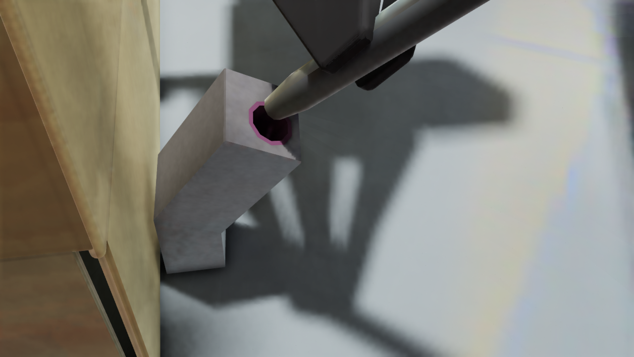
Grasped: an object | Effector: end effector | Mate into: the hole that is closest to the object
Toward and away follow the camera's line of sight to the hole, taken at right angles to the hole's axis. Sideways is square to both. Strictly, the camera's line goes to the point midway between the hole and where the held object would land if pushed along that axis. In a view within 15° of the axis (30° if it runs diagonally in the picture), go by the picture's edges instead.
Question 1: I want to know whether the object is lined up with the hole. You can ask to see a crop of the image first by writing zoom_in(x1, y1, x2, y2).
zoom_in(230, 20, 370, 160)
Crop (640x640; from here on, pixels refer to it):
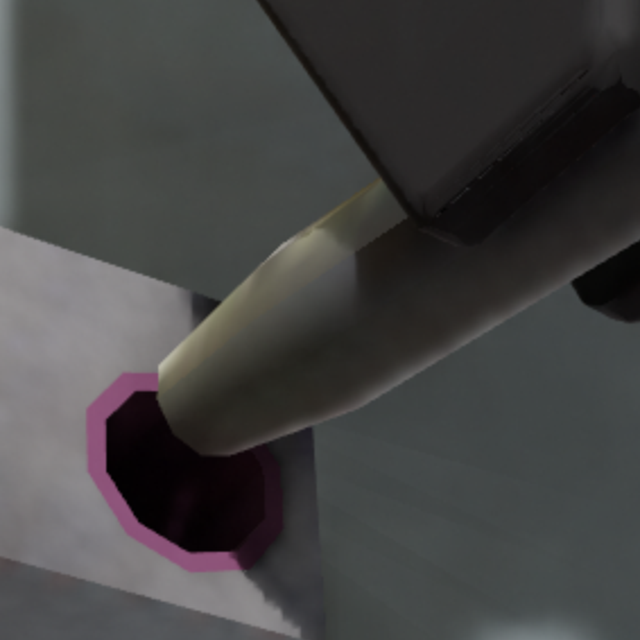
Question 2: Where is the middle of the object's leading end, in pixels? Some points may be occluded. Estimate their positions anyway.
(204, 401)
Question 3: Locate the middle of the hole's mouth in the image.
(186, 471)
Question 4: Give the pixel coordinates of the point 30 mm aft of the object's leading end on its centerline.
(562, 169)
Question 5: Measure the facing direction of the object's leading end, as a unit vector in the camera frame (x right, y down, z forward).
[-0.61, 0.28, 0.74]
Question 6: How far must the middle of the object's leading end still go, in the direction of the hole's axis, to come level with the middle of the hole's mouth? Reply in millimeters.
2.6 mm
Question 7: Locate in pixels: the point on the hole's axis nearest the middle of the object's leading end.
(210, 446)
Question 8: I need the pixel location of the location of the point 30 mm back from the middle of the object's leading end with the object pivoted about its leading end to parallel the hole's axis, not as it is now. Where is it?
(516, 70)
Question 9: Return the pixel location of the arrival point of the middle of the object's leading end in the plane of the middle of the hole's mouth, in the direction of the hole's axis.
(181, 426)
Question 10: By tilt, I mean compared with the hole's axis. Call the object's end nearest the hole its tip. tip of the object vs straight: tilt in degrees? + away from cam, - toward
+5°
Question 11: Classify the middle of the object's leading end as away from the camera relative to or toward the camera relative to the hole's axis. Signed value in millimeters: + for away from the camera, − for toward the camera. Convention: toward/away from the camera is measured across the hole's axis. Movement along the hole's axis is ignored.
2.2
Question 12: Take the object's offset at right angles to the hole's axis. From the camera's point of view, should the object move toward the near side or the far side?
Toward the near side.
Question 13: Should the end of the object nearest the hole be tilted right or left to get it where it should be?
right
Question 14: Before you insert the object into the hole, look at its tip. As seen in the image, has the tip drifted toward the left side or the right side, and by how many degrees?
The left side, 9 degrees
